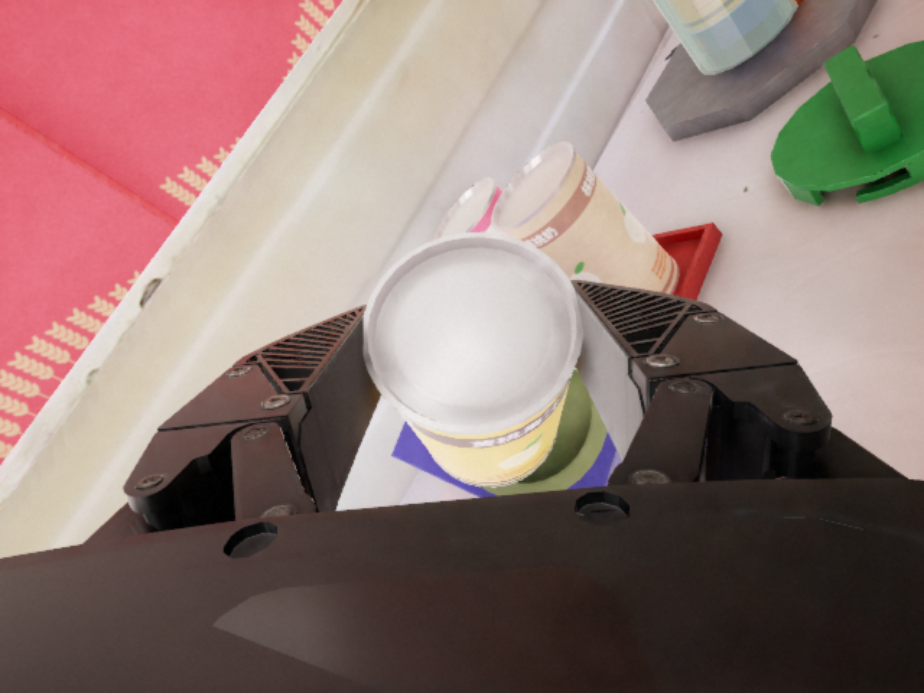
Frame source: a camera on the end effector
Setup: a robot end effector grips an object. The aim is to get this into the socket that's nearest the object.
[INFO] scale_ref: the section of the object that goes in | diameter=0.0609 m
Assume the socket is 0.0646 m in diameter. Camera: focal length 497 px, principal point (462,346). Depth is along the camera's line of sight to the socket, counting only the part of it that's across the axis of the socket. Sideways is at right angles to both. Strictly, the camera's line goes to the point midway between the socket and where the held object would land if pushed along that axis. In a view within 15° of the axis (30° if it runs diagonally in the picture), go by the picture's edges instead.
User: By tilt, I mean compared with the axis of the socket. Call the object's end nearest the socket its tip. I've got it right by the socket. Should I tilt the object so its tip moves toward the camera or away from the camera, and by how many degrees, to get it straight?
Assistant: Tip toward the camera, 16°
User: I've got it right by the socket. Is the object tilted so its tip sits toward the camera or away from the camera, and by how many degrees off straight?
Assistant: Tip away from the camera, 16°
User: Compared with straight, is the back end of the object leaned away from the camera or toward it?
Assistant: Toward the camera
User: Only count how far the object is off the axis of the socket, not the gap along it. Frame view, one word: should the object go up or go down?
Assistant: up
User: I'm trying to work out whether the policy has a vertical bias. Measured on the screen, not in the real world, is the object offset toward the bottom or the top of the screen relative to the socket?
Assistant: Bottom
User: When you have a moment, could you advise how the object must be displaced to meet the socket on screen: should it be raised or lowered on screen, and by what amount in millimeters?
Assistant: Raised, 9 mm
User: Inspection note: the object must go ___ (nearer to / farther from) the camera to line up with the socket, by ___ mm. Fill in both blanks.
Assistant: Nearer to, 5 mm
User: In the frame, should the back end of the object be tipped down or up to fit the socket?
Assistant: down
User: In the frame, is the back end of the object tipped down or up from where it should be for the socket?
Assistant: up
